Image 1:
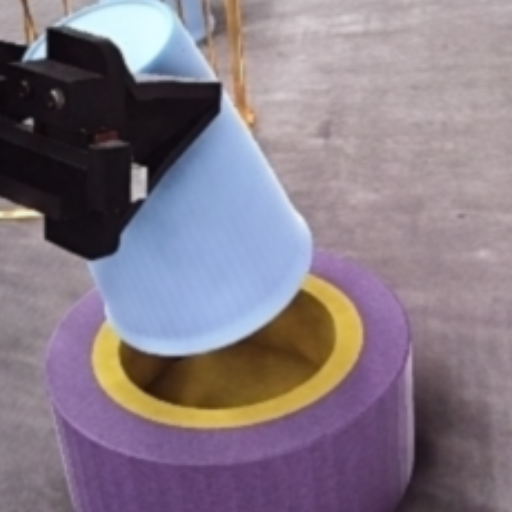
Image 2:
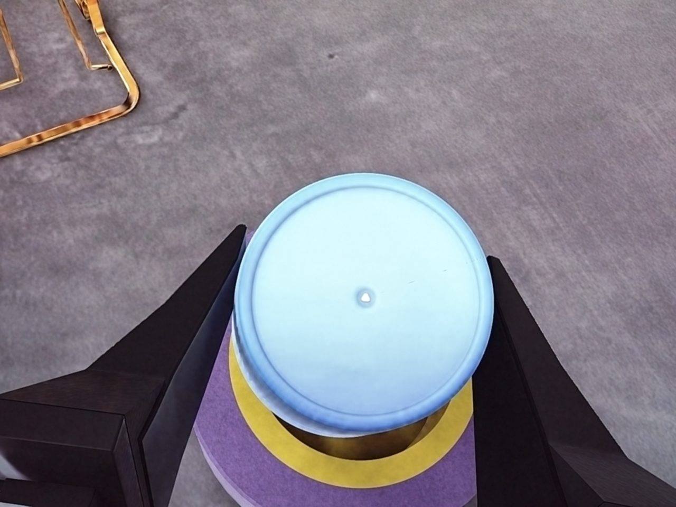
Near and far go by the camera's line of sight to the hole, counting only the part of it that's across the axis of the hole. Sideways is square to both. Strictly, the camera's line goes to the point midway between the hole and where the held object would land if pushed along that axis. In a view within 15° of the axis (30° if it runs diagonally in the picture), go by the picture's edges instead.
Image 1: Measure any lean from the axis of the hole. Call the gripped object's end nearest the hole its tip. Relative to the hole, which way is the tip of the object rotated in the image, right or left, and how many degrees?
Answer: Right, 14 degrees
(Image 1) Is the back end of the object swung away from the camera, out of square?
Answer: No
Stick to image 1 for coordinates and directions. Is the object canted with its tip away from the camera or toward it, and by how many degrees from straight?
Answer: Tip away from the camera, 9°
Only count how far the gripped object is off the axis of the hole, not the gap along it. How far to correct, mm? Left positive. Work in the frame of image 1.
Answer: -4 mm
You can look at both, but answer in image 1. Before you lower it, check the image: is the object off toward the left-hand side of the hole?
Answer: Yes
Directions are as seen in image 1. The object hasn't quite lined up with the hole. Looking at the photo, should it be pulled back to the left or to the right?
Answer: It should be pulled back to the right.
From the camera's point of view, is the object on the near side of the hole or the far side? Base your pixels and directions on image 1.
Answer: The far side.
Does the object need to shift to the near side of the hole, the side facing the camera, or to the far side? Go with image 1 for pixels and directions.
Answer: near
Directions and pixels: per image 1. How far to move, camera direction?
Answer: 10 mm toward the camera.
